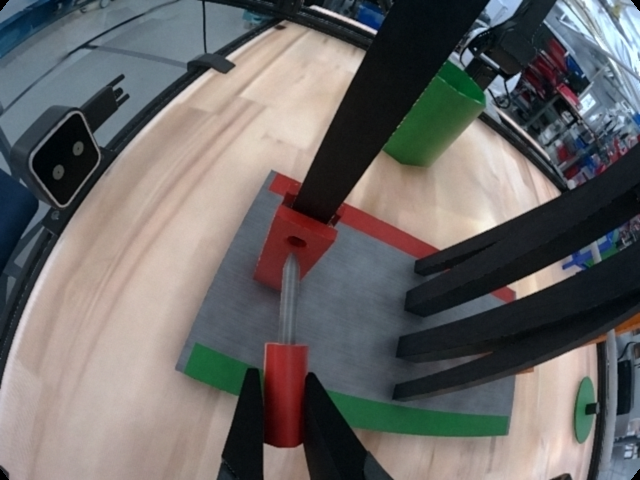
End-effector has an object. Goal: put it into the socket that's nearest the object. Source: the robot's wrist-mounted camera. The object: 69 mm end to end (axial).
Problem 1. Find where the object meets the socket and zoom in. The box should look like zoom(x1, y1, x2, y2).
zoom(220, 230, 340, 350)
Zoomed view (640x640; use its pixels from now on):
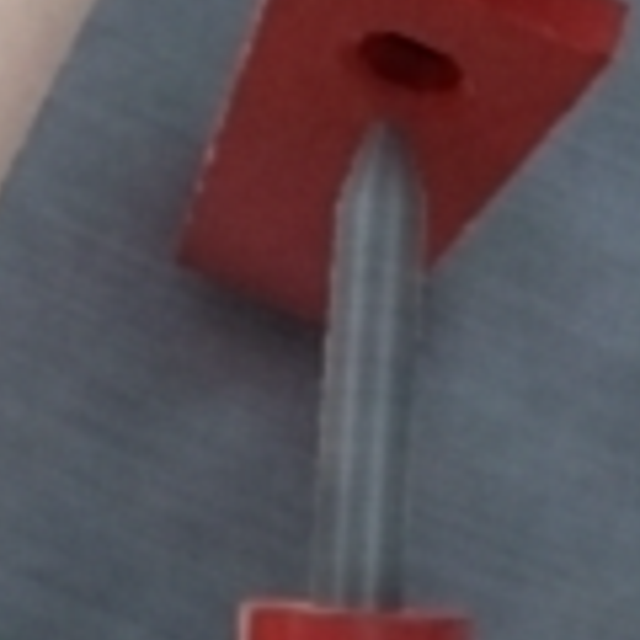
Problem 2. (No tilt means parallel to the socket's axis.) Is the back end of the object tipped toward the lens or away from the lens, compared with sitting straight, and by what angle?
Away from the lens, 9°
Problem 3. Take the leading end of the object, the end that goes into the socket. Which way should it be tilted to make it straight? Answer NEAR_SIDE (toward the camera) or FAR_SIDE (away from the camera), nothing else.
FAR_SIDE
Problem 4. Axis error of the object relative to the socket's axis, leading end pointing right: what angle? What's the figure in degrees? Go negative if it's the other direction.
-16
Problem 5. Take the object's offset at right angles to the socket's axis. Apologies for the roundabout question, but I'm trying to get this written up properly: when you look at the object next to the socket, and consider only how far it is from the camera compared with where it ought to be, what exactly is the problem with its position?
It's too far from the camera
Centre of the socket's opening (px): (405, 73)
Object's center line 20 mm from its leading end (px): (368, 413)
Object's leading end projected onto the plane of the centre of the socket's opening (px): (402, 87)
